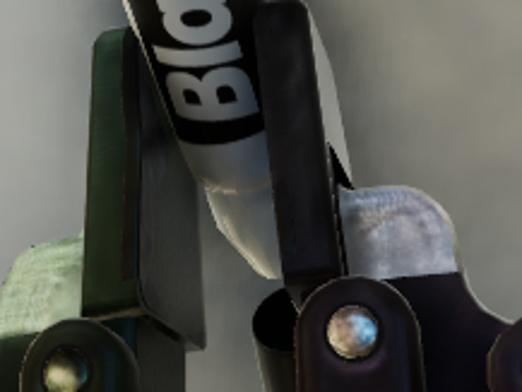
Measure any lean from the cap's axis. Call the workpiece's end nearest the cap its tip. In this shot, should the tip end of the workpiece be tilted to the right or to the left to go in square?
It should be tilted to the left.
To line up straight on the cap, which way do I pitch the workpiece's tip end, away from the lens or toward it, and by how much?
Toward the lens, 3°
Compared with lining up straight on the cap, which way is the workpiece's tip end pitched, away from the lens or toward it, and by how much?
Away from the lens, 3°
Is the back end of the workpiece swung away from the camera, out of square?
No
